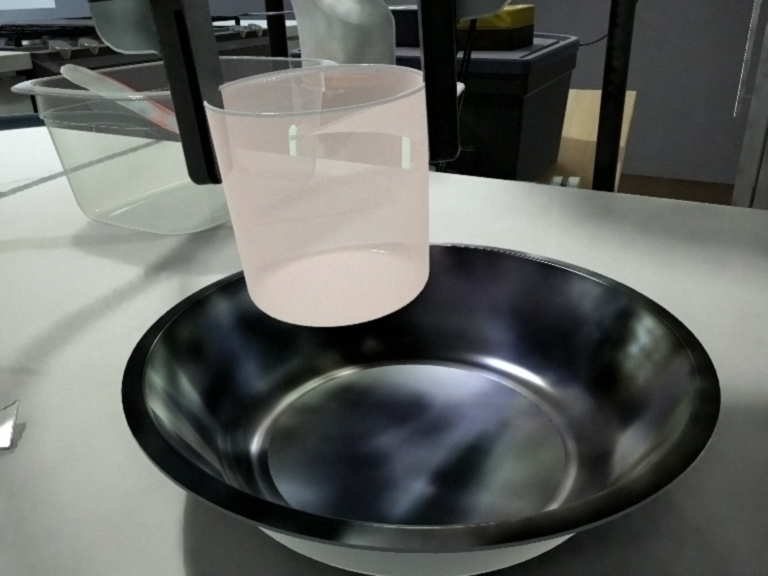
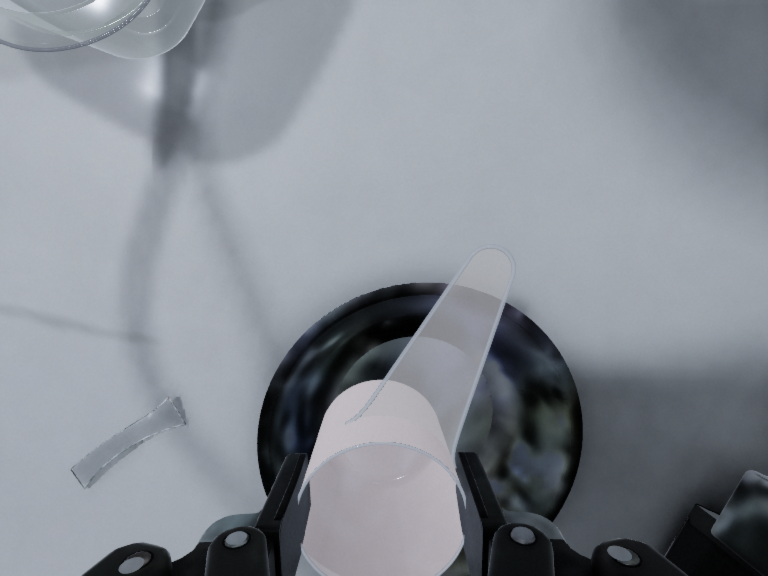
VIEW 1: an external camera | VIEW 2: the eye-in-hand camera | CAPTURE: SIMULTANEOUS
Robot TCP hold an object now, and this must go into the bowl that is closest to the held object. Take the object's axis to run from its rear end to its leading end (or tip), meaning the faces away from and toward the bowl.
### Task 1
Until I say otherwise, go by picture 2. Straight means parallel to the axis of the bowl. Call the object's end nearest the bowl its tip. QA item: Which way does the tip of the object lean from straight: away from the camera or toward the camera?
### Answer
The tip leans 3.0° toward the camera.

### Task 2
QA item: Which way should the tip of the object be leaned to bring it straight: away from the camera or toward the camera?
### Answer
The tip should be leaned 3.0° away from the camera.

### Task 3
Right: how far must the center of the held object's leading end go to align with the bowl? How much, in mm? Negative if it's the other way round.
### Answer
15.4

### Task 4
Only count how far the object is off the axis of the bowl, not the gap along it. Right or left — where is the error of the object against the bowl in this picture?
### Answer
Left

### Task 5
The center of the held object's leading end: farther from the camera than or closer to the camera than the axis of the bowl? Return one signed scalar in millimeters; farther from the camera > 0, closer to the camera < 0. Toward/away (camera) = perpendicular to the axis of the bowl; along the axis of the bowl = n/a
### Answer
-14.1

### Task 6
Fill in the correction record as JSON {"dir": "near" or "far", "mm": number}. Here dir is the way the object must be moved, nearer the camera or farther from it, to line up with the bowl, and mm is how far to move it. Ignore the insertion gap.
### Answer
{"dir": "far", "mm": 14.1}

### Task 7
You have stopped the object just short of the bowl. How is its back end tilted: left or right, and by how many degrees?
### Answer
Left, 3.8°

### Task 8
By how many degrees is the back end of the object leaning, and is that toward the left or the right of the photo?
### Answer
3.8°, toward the left.

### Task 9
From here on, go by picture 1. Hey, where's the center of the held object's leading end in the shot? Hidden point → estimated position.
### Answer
(340, 285)

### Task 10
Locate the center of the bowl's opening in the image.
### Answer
(415, 336)

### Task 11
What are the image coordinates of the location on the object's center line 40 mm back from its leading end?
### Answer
(320, 123)

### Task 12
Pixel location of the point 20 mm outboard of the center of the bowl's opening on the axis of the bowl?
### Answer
(414, 258)

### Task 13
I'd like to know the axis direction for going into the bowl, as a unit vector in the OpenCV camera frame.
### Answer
[0.02, 0.91, 0.41]

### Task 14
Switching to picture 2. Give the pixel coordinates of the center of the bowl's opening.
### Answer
(424, 444)

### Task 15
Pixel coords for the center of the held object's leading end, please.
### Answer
(380, 431)

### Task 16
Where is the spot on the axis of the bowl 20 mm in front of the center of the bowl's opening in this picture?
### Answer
(433, 471)

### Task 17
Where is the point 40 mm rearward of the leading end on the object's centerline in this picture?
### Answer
(381, 502)

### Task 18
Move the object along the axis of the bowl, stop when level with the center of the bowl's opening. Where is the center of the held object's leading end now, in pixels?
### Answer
(379, 421)

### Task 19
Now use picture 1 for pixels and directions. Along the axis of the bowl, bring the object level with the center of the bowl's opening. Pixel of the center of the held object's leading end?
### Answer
(341, 317)

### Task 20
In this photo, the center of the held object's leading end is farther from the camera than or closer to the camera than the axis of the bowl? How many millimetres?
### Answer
farther, 11.1 mm

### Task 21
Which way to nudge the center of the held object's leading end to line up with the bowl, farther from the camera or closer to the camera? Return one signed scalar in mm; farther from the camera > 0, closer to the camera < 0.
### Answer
-11.1
